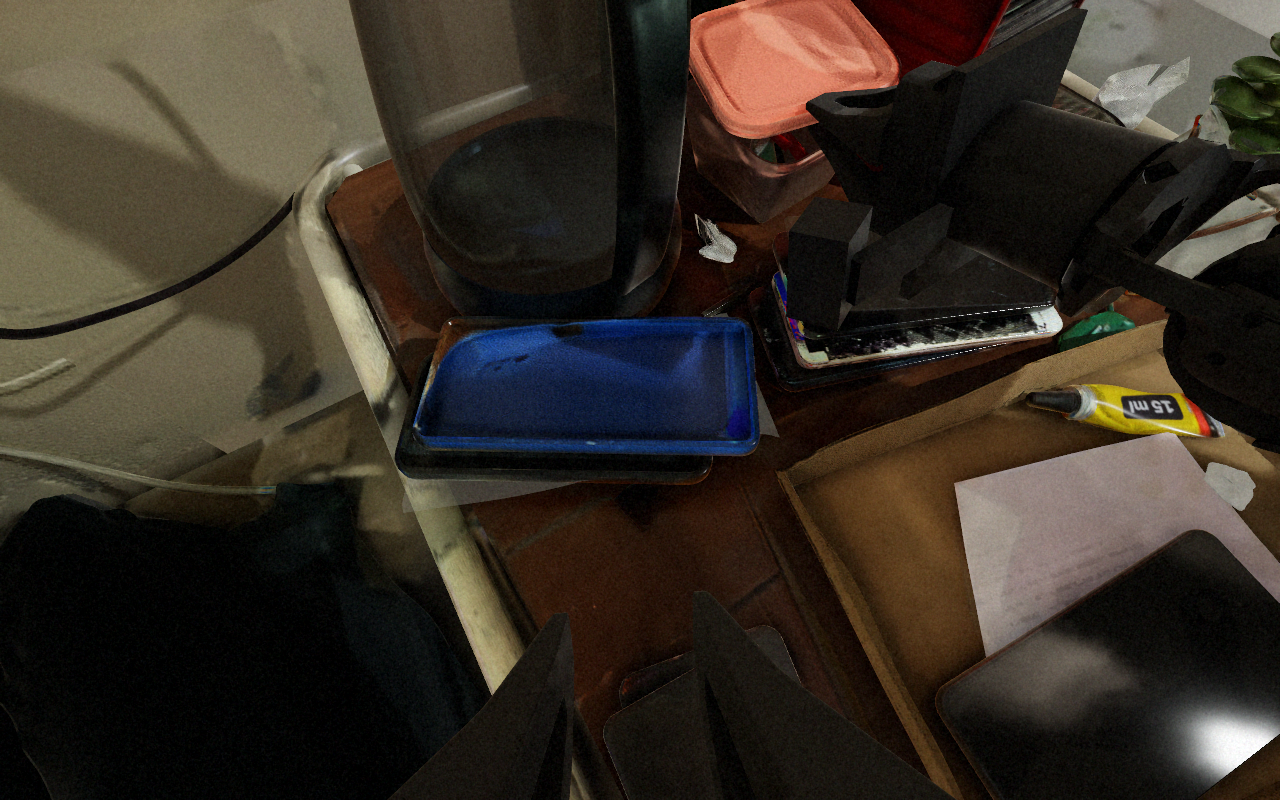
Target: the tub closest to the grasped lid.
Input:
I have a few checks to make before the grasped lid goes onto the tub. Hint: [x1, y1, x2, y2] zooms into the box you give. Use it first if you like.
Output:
[590, 0, 990, 400]
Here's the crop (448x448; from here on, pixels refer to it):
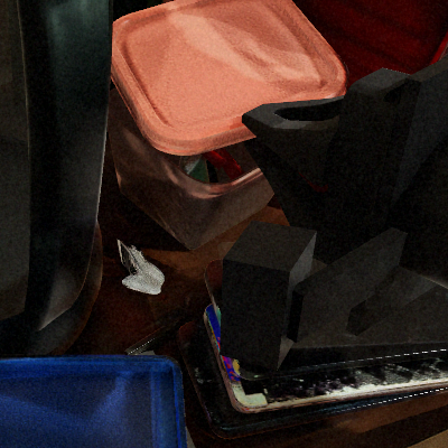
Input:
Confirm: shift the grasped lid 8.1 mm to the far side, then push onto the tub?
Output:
No. Swing the grasped lid's top 4.8° right and 4.0° to the far side, pivoting on its lower end. Twist it 20.7° counterclockwise, as seen from its top. Then make that move, and push it straight on.
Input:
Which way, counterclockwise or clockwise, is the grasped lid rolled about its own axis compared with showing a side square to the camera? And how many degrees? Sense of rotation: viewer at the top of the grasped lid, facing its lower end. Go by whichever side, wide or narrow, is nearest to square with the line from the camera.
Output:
counterclockwise, 27.7°
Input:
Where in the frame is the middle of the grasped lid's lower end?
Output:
(217, 69)
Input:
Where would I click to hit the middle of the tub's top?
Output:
(211, 110)
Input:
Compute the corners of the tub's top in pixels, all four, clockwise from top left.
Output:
(88, 100), (211, 40), (338, 122), (211, 195)
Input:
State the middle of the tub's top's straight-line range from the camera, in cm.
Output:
41.0 cm
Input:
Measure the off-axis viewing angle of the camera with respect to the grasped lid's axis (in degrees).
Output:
56.5°
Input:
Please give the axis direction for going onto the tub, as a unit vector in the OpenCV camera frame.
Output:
[0.01, 0.47, 0.88]
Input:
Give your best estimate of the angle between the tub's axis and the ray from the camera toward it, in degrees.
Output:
57.6°
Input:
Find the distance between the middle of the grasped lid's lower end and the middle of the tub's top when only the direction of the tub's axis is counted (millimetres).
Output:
27.4 mm
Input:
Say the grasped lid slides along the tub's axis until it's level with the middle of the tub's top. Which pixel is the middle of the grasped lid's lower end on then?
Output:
(206, 119)
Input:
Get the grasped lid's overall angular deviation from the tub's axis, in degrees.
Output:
6.3°
